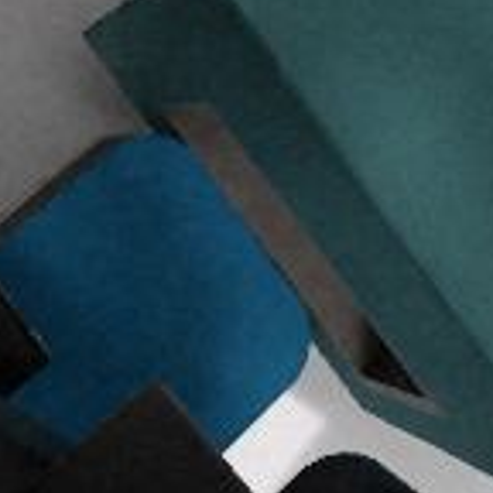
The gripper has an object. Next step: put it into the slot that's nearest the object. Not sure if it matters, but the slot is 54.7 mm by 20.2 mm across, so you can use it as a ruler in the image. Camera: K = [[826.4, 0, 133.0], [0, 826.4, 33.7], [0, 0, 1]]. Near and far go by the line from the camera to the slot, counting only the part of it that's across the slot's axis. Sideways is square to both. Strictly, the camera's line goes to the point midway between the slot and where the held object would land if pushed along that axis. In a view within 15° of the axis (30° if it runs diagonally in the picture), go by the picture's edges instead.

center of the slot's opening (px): (292,254)
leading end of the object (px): (231,222)
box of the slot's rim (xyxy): [169, 118, 423, 398]
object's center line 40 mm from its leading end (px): (50,382)
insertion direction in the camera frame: [0.75, -0.58, 0.31]
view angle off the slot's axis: 73°

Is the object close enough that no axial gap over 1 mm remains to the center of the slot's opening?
yes
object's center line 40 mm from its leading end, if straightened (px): (52,385)
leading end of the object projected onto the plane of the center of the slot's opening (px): (231,222)

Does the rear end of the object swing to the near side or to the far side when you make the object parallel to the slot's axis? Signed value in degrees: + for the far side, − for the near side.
1

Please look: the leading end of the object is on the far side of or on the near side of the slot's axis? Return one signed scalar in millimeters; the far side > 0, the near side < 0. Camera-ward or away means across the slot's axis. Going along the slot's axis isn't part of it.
14.5

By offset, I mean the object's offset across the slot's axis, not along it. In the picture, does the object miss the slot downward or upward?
It misses upward in the picture.
